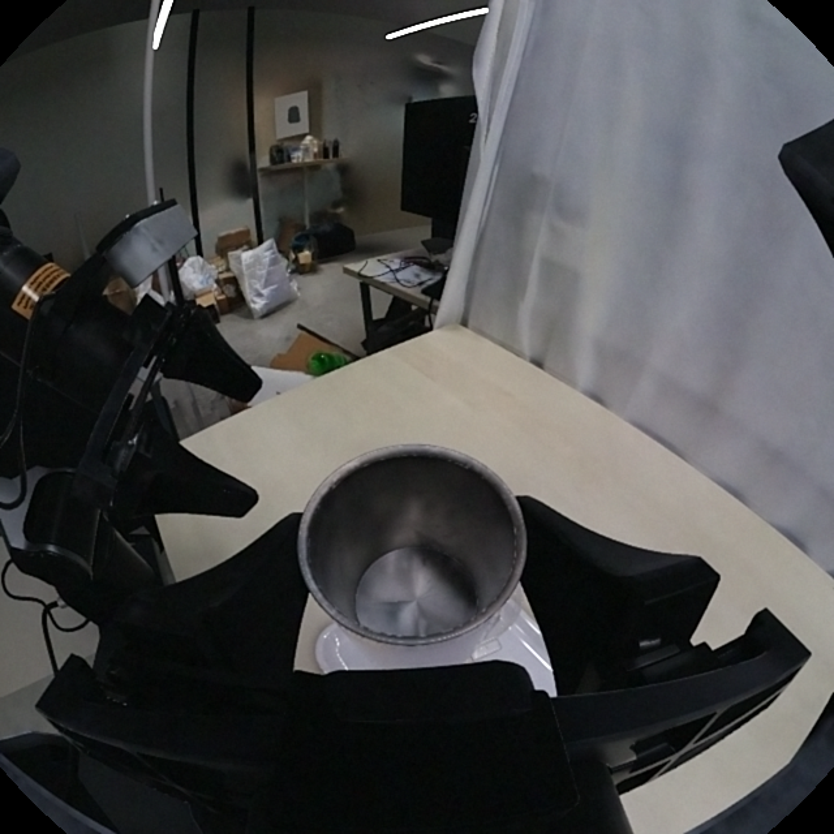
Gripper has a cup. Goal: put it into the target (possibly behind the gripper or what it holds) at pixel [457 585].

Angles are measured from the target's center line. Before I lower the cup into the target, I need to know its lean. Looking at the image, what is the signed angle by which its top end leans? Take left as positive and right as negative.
2°

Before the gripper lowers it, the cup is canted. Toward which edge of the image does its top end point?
Left

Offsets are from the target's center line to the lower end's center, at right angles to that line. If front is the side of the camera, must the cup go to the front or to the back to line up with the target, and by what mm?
To the back, 31.8 mm.

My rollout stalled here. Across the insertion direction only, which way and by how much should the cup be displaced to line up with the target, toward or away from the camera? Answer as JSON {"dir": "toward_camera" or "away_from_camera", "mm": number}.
{"dir": "away_from_camera", "mm": 31.8}

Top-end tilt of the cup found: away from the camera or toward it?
The top end is tilted 3° toward the camera.

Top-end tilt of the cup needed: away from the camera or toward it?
The top end needs tilting 3° away from the camera.

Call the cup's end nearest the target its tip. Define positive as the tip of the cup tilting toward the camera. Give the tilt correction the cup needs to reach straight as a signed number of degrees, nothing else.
3

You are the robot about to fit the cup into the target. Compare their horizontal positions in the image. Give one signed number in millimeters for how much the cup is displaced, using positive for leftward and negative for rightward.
+17.9 mm

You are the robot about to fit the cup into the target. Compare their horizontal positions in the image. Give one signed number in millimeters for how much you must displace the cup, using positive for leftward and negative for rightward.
-17.9 mm
